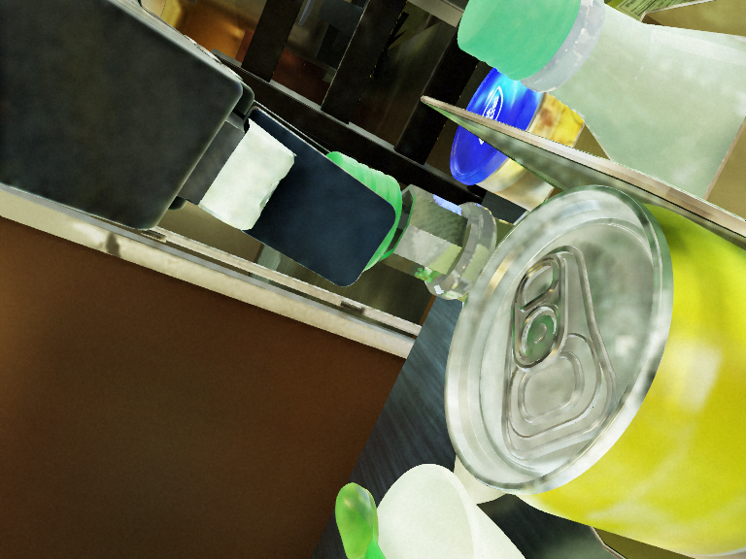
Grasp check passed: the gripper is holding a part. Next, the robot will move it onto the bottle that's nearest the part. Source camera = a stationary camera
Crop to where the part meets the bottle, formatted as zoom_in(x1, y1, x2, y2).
zoom_in(290, 140, 490, 340)
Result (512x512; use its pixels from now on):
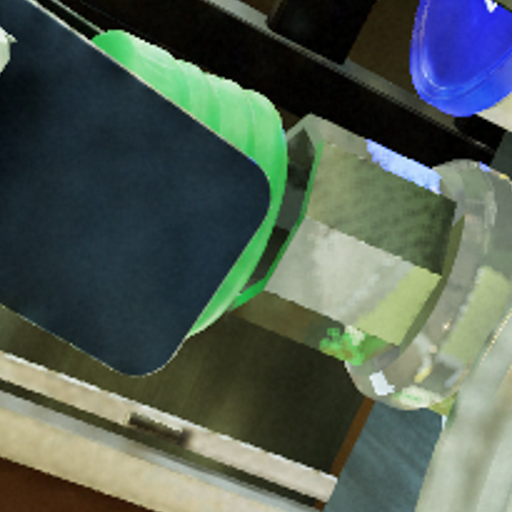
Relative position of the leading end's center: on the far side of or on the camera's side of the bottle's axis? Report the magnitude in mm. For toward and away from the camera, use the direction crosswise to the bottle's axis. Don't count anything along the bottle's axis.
2 mm to the far side
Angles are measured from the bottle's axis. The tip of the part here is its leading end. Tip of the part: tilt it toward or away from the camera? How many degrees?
Toward, 7°
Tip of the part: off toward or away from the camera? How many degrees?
Away, 7°
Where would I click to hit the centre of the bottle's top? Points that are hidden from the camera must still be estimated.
(268, 212)
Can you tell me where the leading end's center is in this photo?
(221, 225)
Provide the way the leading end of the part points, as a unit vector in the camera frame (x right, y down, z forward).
[0.84, 0.34, 0.42]
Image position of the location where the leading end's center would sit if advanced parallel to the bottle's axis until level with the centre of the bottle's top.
(249, 238)
